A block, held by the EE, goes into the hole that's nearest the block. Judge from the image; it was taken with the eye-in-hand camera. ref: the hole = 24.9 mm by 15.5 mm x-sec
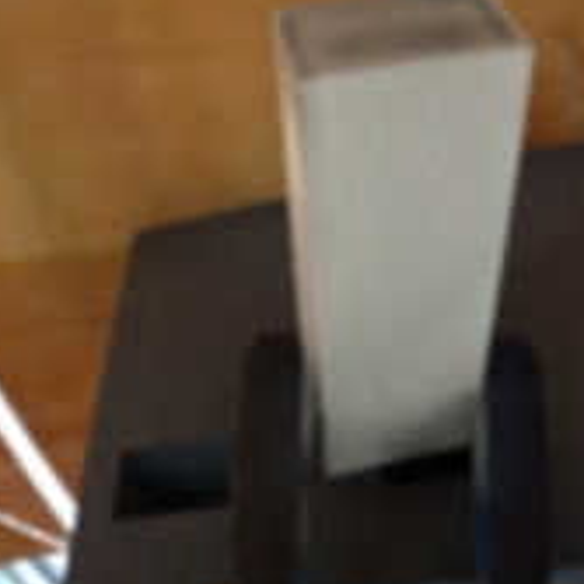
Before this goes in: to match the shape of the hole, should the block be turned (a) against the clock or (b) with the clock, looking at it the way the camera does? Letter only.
b
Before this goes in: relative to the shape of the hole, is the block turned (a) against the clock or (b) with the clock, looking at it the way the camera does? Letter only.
a
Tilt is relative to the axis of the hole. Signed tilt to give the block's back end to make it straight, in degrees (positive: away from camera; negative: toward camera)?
+6°
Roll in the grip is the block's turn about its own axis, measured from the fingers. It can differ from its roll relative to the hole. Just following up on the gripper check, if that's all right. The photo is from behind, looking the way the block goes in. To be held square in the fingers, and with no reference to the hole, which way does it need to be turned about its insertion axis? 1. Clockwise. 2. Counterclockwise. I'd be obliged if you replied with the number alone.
1
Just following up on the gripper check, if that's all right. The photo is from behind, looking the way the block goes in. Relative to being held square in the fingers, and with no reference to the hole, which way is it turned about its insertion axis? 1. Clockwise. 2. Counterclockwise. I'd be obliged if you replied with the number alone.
2
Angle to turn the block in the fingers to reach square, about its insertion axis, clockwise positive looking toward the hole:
+14°
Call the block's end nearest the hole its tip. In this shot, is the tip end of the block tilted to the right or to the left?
It's tilted to the left.
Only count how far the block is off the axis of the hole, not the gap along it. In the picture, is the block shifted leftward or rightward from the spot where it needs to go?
It's shifted leftward.
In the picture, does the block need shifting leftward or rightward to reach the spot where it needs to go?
It needs shifting rightward.
